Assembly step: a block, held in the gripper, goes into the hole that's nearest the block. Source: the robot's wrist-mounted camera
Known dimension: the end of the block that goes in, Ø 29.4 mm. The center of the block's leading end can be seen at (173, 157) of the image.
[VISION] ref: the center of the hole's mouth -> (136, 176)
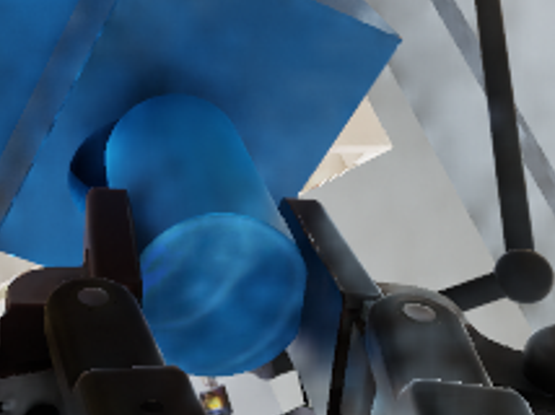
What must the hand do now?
Swing the block's tail end 9 degrees away from the camera, pivoting on its leading end. Move the block 9.0 mm left and 5.6 mm away from the camera. Then slide it straight in.
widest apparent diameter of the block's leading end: 136 px
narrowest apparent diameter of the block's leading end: 124 px
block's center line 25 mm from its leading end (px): (188, 205)
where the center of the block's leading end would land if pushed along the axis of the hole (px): (168, 145)
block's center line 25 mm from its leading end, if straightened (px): (196, 222)
